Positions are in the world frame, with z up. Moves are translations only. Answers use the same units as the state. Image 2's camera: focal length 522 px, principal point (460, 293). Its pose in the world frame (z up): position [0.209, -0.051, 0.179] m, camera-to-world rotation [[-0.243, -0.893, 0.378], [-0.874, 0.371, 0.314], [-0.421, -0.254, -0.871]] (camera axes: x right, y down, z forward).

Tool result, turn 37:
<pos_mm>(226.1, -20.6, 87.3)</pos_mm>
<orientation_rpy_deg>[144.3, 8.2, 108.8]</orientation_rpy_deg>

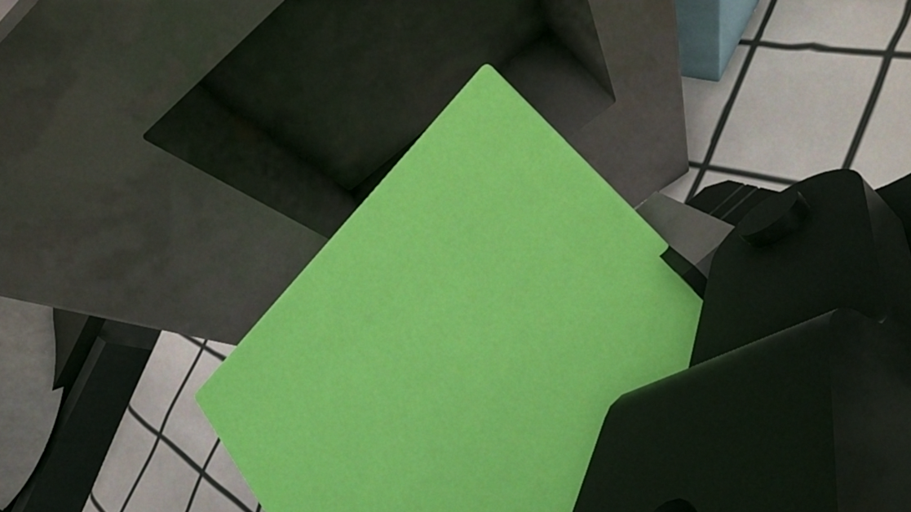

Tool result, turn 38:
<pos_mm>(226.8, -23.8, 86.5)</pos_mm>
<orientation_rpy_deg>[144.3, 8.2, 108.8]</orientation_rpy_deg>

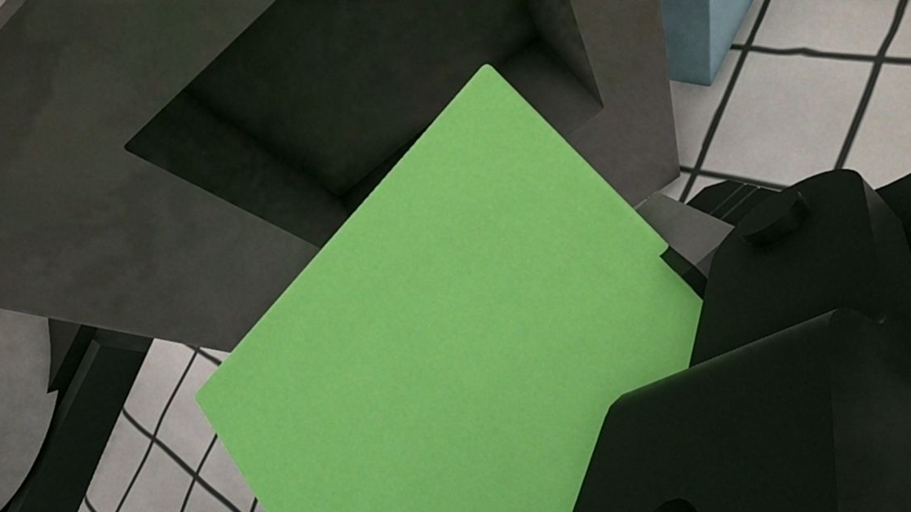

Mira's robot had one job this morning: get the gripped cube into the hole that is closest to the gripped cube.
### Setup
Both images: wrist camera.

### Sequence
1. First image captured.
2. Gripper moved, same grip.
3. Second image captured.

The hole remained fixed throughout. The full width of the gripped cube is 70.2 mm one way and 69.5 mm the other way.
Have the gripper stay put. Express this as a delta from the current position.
(0.0, 0.0, 0.0)
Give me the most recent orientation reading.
[144.3, 8.2, 108.8]
